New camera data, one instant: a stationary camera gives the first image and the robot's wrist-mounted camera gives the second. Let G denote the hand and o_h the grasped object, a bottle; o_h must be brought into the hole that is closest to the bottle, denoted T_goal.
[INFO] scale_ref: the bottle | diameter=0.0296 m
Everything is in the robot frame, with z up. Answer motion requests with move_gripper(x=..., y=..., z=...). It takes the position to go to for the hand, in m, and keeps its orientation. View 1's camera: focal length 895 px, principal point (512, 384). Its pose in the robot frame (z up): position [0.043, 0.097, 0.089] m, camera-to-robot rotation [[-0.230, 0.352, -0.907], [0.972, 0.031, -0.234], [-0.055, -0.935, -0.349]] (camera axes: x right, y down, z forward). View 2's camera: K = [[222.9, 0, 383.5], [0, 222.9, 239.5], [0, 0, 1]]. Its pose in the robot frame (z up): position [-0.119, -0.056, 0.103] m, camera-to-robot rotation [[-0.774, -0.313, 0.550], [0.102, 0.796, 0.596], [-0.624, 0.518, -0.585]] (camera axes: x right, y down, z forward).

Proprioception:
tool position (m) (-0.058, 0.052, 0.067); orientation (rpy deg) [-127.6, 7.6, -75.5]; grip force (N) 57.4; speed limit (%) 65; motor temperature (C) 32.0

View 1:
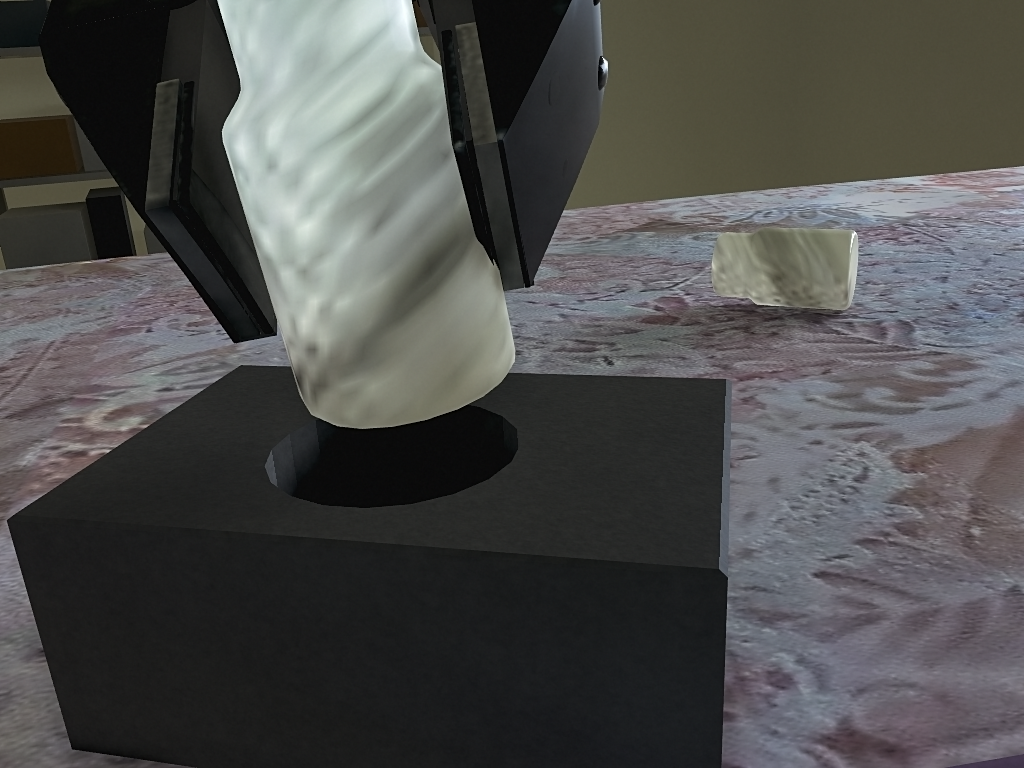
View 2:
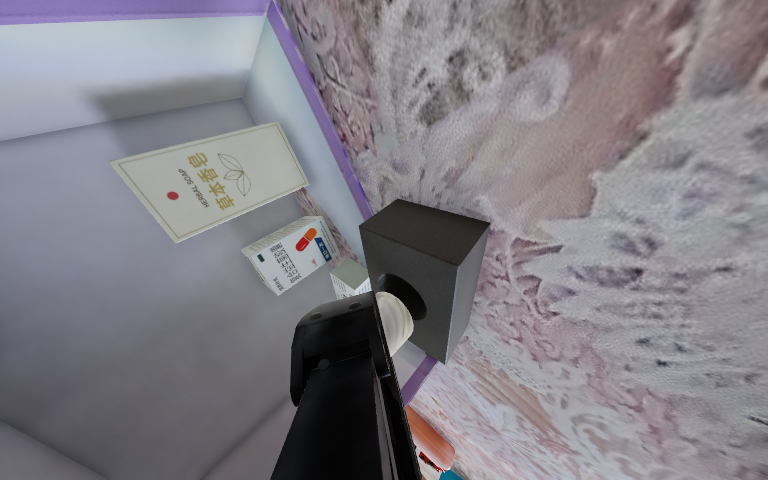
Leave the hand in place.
move_gripper(x=-0.058, y=0.052, z=0.067)

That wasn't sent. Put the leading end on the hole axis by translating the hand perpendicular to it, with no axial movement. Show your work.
Now at (-0.058, 0.052, 0.067)
Move by (0.002, -0.003, 0.000)
x: -0.058 + 0.002 = -0.056
y: 0.052 - 0.003 = 0.049
z: 0.067 + 0.000 = 0.067
Answer: move_gripper(x=-0.056, y=0.049, z=0.067)
